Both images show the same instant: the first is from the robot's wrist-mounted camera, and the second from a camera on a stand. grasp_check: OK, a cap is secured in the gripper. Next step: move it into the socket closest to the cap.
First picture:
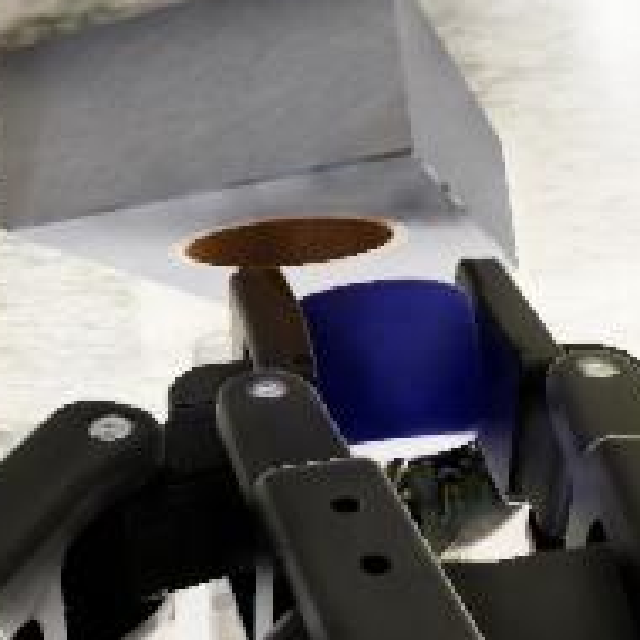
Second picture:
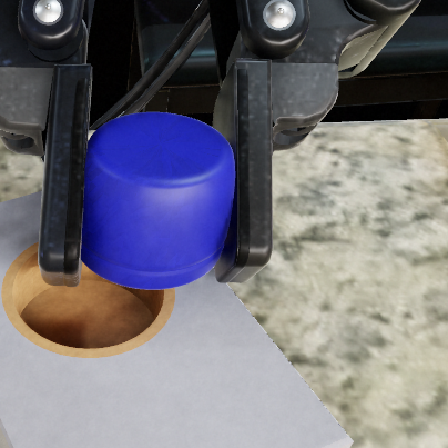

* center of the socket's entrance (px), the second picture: (88, 289)
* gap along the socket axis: 10.4 mm
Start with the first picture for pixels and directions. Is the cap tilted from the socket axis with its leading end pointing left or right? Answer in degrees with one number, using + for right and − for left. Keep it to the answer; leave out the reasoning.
-1
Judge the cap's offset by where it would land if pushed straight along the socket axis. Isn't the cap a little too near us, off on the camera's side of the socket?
Yes
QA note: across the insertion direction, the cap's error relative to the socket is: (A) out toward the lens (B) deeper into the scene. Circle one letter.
A
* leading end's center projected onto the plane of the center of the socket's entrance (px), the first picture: (365, 236)
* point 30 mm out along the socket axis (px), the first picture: (305, 437)
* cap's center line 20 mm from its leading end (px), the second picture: (156, 160)
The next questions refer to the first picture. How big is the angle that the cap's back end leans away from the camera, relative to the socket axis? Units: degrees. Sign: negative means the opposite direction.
-4
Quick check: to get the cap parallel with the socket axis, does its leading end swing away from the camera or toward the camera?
toward
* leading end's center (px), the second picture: (146, 246)
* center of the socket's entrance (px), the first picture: (289, 245)
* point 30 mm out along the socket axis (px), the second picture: (93, 175)
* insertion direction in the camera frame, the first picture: [-0.06, -0.98, 0.21]
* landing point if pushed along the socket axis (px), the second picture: (141, 281)
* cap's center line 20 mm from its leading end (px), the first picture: (385, 432)
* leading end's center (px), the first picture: (372, 302)
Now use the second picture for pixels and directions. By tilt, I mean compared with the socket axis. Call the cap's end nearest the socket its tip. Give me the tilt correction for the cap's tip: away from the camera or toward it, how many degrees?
Away from the camera, 4°
